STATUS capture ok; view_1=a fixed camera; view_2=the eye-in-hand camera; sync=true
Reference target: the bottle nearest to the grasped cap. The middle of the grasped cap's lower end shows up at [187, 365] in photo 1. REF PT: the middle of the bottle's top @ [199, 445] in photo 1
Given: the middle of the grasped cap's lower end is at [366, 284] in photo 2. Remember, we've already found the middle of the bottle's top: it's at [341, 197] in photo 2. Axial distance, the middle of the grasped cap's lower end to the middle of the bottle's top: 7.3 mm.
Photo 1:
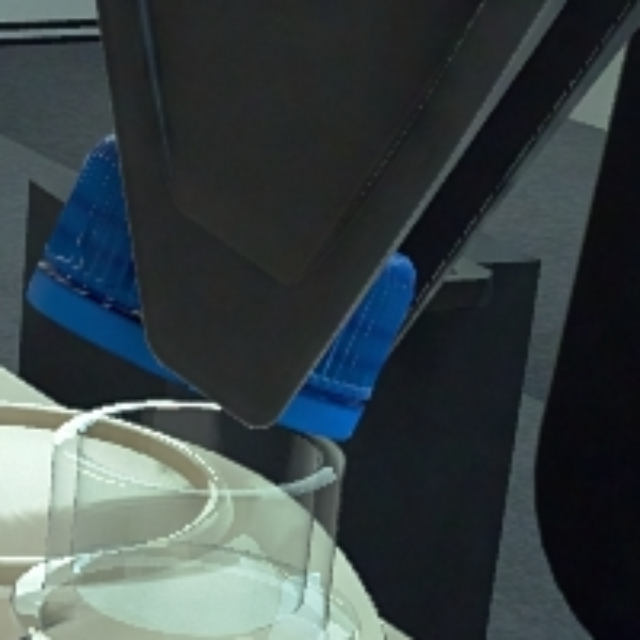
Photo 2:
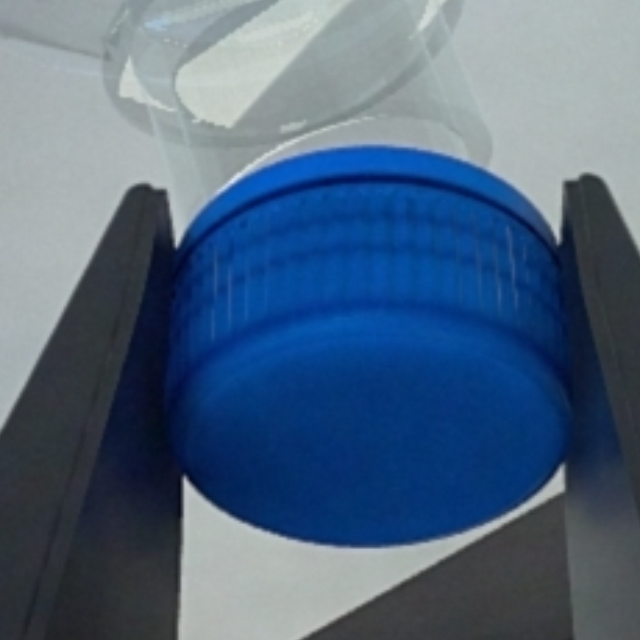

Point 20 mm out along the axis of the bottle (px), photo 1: [218, 231]
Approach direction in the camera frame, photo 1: [-0.05, 0.92, 0.38]
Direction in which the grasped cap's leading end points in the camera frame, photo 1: [-0.39, 0.90, 0.21]
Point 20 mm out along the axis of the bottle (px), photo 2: [416, 415]
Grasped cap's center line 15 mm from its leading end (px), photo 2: [372, 435]
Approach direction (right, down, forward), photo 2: [-0.29, -0.87, 0.39]
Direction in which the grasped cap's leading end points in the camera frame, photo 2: [-0.02, -0.77, 0.64]
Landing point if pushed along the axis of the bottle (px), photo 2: [340, 208]
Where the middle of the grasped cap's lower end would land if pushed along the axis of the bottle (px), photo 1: [180, 441]
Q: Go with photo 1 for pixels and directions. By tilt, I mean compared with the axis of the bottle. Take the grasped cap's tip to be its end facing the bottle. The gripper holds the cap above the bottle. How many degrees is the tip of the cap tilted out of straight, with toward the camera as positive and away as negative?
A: +11°
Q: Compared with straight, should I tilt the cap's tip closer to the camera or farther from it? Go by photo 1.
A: Farther from the camera.
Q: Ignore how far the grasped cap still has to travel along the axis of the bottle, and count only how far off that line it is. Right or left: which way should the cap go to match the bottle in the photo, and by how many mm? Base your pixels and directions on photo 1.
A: Right, 2 mm
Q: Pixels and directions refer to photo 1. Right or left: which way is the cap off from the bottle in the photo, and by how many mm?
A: Left, 2 mm
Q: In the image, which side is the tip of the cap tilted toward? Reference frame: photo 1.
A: Left
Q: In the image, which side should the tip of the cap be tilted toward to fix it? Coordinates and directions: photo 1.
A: Right
